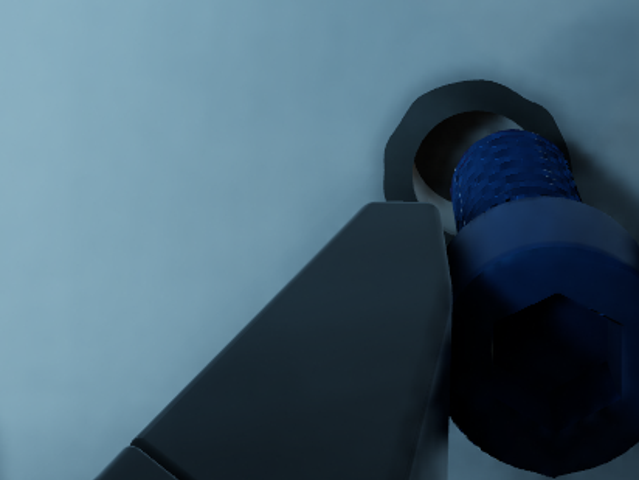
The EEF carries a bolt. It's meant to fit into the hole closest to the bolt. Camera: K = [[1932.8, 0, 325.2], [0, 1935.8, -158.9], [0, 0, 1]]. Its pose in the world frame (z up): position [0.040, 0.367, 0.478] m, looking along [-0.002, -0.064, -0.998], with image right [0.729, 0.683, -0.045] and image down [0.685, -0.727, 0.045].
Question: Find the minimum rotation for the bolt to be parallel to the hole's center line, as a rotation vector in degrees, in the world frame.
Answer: [-3, -5, 0]
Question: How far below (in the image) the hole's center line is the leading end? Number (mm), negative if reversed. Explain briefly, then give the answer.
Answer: Leading end at (511, 186), hole at (477, 175)
Gap along the axis ≈ 5.7 mm
Pushed straight in, it lands at (507, 167)
Its miss has a component of 8.5 px toward the top of the picture
Scale that way ≈ 14.68 px/mm
Offset = 8.5 / 14.68 = 0.6 mm
Answer: -0.6
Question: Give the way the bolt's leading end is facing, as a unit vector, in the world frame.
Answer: [-0.09, 0.05, -0.99]
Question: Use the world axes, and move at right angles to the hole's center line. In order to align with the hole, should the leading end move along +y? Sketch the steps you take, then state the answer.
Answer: Move right ≈ -2.0 mm, along [0.73, 0.68, 0.00]
Move toward the bottom of the picture ≈ 0.6 mm, along [0.68, -0.73, 0.00]
y: -2.0 × 0.68 + 0.6 × -0.73 = -1.8 mm
Answer: no
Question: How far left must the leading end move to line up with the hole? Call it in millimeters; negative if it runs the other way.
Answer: 2.0
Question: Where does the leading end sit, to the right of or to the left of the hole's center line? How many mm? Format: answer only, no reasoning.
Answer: 2.0 mm right
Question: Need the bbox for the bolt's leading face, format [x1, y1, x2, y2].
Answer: [450, 126, 572, 245]
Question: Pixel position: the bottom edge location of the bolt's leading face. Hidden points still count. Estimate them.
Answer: (510, 245)
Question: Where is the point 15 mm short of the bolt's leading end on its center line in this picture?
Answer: (532, 270)
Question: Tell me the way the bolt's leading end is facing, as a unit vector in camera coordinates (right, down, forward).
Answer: [0.01, -0.14, 0.99]
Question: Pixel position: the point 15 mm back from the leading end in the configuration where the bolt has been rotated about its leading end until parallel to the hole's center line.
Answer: (525, 245)
